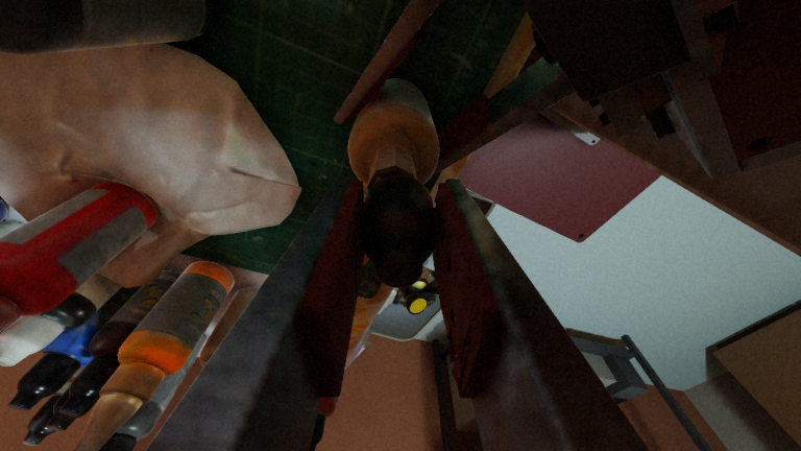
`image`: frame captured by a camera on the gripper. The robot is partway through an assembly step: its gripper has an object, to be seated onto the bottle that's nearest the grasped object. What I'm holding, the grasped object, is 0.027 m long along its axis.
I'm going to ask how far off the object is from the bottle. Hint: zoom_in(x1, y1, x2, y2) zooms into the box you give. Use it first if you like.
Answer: zoom_in(310, 110, 510, 310)
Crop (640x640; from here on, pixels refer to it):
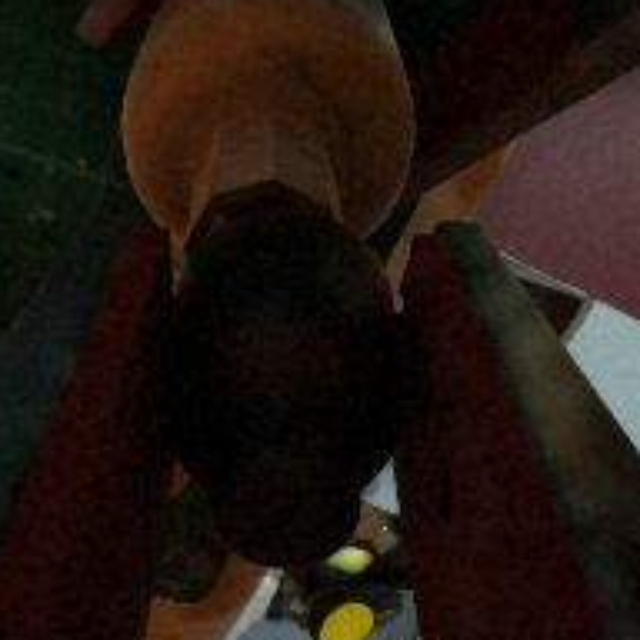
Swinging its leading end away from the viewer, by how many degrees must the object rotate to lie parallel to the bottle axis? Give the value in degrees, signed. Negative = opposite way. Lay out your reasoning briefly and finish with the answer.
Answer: If it were straight, the object would be seen about 33° from end-on
It's seen about 30° from end-on
Its tail end leans 33 - 30 = 3° toward the viewer, so its leading end points away from the viewer
Answer: -3
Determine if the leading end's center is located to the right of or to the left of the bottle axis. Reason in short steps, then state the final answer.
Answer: Leading end at [283, 307], bottle at [265, 254]
Gap along the axis ≈ 4.9 mm
Pushed straight on, it lands at [283, 279]
Its miss has a component of 18.3 px to the right
Scale that way ≈ 10.75 px/mm
Offset = 18.3 / 10.75 = 1.7 mm
Answer: Right
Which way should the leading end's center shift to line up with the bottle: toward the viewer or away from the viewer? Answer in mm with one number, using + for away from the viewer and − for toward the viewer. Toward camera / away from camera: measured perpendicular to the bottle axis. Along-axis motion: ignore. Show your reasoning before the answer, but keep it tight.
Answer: Leading end at [283, 307], bottle at [265, 254]
Gap along the axis ≈ 4.9 mm
Pushed straight on, it lands at [283, 279]
Its miss has a component of 24.7 px away from the viewer
Scale that way ≈ 9.34 px/mm
Offset = 24.7 / 9.34 = 2.6 mm
Answer: -2.6
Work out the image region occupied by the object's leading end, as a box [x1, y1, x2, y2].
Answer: [175, 207, 392, 395]
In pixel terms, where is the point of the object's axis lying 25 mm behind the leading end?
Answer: [283, 496]
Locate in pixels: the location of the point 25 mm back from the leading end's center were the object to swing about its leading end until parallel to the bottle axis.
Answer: [283, 512]
